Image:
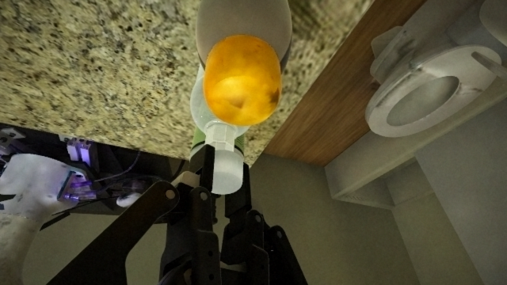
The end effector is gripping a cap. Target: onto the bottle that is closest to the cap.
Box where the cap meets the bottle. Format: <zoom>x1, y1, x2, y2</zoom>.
<zoom>180, 100, 280, 200</zoom>
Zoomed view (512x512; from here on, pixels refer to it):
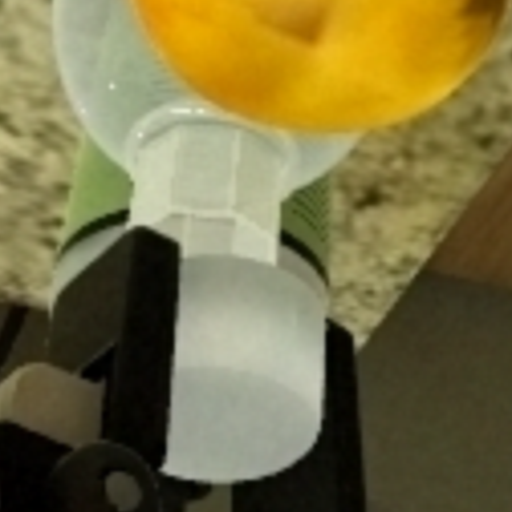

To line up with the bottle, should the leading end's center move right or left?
Left

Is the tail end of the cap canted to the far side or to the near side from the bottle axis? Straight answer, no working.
Near side

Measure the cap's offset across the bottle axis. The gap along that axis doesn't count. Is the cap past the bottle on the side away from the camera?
No

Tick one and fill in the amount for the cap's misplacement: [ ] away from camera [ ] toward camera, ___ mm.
Toward camera, 1.9 mm
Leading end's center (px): (224, 319)
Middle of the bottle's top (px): (203, 252)
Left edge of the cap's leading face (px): (120, 309)
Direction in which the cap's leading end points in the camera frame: [-0.02, -0.74, 0.68]

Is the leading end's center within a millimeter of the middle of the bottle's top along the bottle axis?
No
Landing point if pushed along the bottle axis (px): (230, 248)
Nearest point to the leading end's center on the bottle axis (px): (194, 323)
